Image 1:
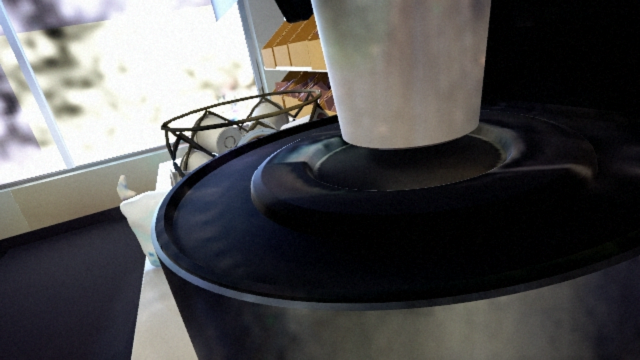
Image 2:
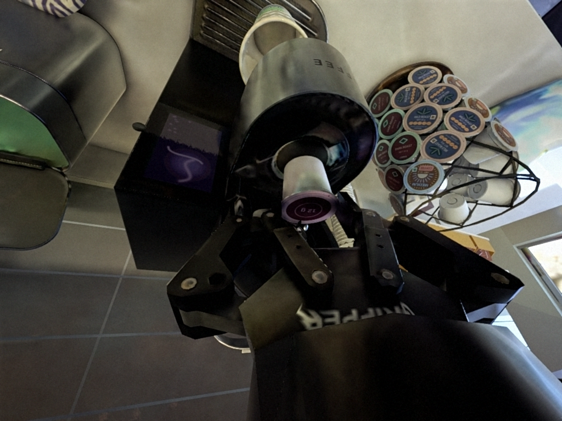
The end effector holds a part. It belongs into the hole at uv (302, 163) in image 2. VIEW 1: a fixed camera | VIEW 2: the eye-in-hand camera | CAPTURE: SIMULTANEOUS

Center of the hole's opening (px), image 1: (402, 146)
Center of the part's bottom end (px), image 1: (407, 129)
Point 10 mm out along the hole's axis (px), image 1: (399, 110)
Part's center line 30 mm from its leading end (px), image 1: (399, 14)
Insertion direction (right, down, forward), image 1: [0.17, 0.92, 0.36]
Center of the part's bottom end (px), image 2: (303, 170)
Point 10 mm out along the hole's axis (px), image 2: (303, 171)
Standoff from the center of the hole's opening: 0.0029 m
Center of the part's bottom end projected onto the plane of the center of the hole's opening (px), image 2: (303, 167)
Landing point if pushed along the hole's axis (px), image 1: (408, 139)
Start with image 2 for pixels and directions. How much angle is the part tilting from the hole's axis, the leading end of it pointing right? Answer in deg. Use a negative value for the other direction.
+1
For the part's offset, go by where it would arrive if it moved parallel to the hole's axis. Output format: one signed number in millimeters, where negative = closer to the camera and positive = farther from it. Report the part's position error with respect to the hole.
5.8
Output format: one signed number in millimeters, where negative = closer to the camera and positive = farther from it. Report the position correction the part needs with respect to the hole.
-5.8
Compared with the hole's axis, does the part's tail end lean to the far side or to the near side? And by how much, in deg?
0°
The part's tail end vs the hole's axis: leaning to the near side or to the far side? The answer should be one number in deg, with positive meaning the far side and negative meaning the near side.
0
